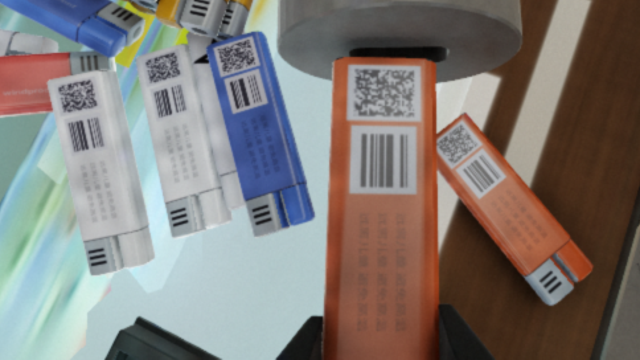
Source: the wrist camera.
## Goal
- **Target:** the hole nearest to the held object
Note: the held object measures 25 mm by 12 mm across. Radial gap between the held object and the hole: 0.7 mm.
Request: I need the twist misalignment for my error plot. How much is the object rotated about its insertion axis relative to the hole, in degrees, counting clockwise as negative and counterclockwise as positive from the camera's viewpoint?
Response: -3°
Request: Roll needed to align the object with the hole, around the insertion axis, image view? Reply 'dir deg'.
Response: ccw 3
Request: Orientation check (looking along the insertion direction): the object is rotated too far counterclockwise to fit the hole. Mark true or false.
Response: False
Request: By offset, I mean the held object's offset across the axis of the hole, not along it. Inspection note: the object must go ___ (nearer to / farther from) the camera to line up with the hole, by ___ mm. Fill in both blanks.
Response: Farther from, 8.6 mm
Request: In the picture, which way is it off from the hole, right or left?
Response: left
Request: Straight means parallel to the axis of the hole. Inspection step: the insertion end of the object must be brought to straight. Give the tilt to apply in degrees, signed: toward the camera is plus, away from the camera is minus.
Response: 2°
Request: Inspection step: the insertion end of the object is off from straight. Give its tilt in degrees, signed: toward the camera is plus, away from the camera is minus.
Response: -2°
